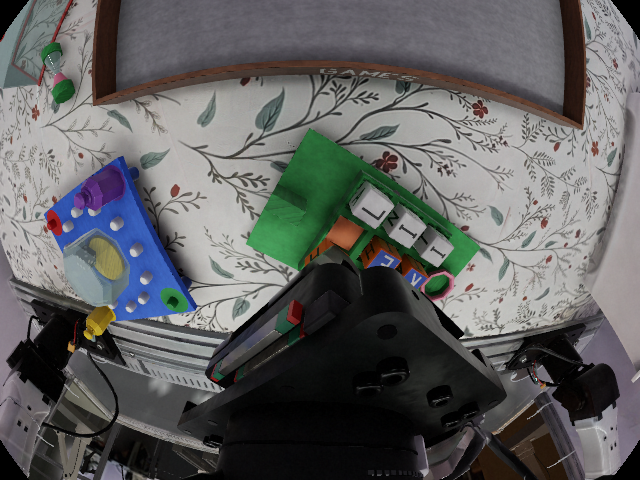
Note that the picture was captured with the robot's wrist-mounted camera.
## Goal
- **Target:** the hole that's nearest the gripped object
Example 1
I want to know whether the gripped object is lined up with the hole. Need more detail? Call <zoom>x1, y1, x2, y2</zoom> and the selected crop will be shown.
<zoom>210, 170, 360, 320</zoom>
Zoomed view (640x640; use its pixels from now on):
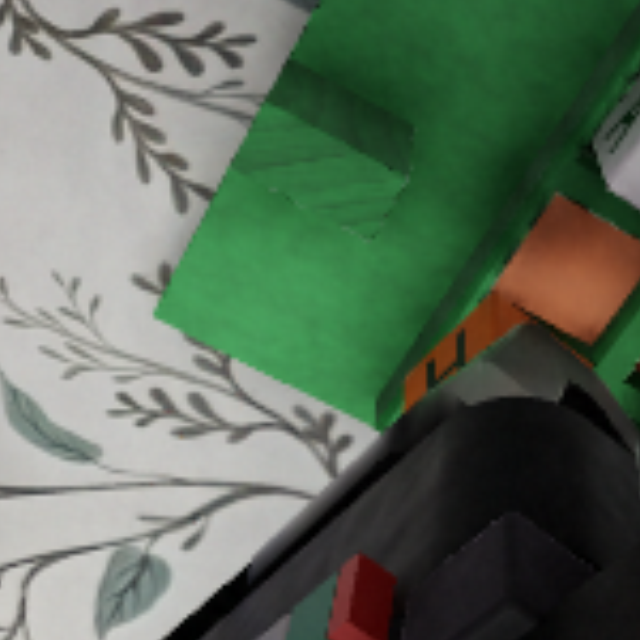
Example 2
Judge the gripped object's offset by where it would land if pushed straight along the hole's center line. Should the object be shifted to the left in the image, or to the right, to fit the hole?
It should be shifted to the right.
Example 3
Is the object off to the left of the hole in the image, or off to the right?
It's off to the left.
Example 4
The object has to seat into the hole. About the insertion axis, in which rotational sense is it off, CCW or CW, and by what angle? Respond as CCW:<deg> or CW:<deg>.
CW:10
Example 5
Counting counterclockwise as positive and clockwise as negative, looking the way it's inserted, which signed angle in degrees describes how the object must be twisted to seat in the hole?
10°
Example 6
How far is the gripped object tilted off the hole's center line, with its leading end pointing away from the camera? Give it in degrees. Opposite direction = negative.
-3
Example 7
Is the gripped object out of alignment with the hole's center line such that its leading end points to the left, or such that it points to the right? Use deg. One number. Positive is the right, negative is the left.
0
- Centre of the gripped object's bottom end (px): (498, 371)
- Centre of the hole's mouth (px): (577, 281)
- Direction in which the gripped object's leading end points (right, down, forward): [-0.02, -0.50, 0.86]
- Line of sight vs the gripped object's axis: 34 degrees
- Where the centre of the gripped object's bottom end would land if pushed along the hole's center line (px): (492, 290)
